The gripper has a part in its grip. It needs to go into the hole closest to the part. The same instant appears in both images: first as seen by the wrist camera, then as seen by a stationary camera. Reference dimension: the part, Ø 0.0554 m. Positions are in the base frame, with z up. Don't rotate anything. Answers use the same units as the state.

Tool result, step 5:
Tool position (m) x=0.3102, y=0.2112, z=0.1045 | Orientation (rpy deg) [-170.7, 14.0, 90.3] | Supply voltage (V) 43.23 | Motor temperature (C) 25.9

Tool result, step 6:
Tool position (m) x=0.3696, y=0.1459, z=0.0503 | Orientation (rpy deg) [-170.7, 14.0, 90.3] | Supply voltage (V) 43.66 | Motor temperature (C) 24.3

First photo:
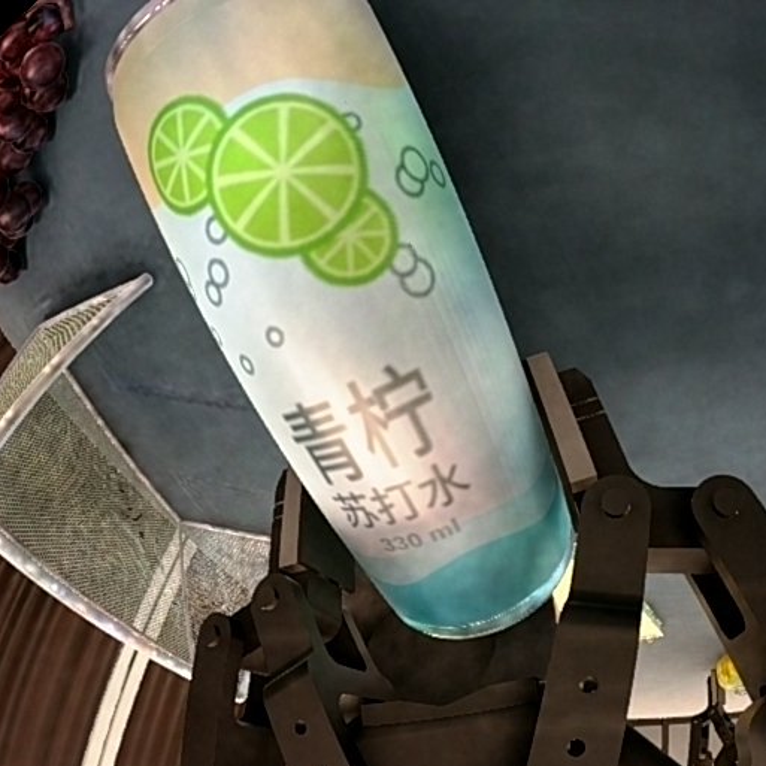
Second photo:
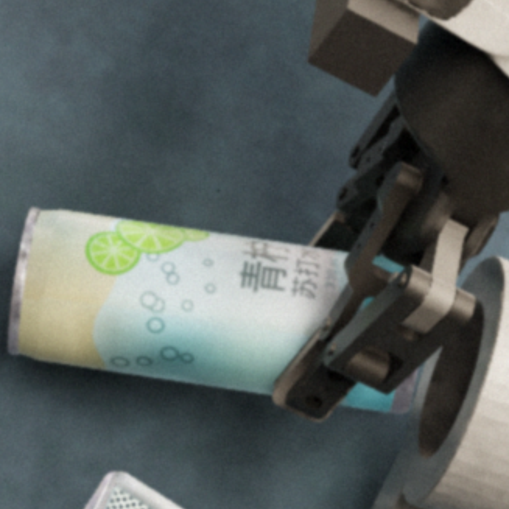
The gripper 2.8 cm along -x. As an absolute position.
x=0.3416, y=0.1459, z=0.0503
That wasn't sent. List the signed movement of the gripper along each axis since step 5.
x=0.0594, y=-0.0653, z=-0.0542
